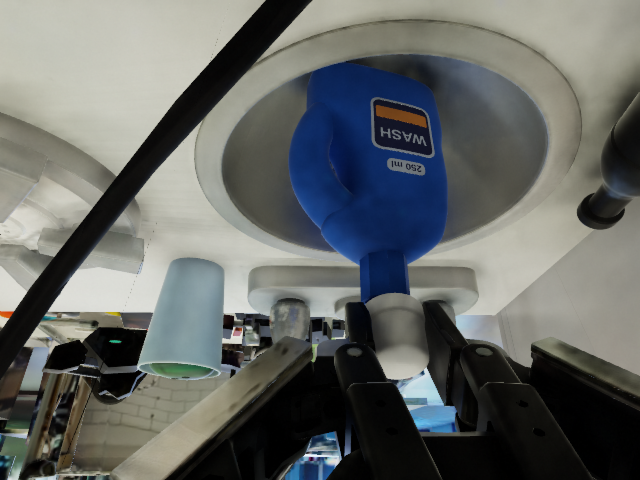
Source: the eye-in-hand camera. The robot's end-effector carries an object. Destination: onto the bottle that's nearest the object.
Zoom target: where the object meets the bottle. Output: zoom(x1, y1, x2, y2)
zoom(330, 260, 460, 390)
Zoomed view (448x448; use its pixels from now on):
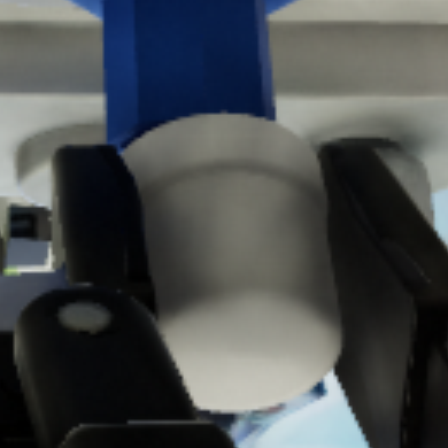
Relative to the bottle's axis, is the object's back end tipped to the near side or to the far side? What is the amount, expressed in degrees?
24° to the near side
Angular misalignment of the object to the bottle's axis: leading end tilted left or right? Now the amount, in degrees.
4° left
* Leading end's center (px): [212, 189]
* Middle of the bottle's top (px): [192, 146]
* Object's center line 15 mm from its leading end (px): [229, 293]
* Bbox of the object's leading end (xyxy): [102, 111, 322, 261]
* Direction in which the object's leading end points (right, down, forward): [0.01, -0.61, 0.79]
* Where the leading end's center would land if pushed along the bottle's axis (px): [209, 146]
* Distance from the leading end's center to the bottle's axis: 2.0 mm
